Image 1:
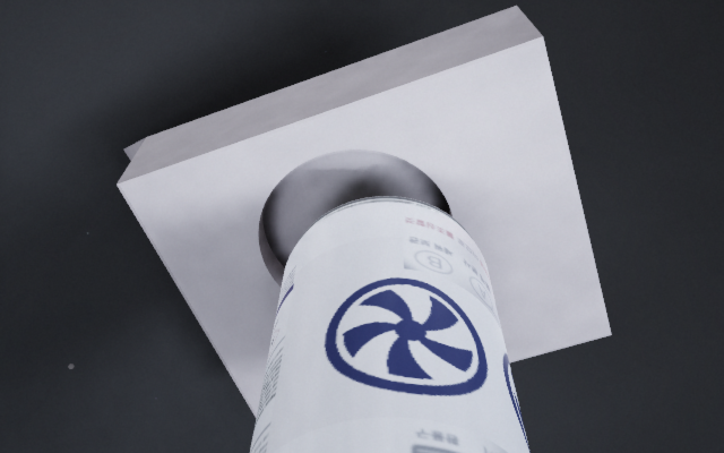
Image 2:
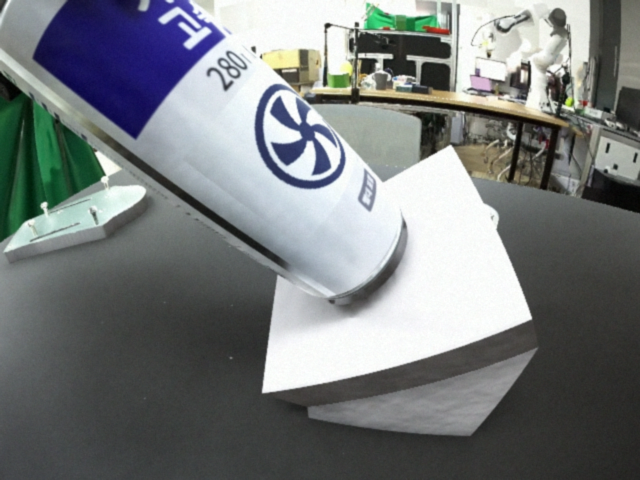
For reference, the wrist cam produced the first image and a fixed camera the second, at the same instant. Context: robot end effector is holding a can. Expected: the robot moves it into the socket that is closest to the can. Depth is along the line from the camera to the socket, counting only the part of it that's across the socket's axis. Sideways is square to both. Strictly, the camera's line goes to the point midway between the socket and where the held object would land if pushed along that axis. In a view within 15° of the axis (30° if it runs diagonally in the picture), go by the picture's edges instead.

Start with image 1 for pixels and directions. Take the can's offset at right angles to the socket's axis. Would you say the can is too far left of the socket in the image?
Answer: No
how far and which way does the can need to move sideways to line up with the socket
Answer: 8.3 mm left
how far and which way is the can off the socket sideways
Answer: 8.3 mm right
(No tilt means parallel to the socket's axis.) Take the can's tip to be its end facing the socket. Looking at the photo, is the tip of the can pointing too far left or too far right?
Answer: It's pointing too far right.
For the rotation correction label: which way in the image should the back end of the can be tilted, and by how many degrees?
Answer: Right, 2°
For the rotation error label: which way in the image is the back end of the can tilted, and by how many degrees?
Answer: Left, 2°
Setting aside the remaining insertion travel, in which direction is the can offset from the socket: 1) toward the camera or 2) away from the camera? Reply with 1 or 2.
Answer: 2
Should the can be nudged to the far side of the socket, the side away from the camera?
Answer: No
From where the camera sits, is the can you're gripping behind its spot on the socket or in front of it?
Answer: Behind
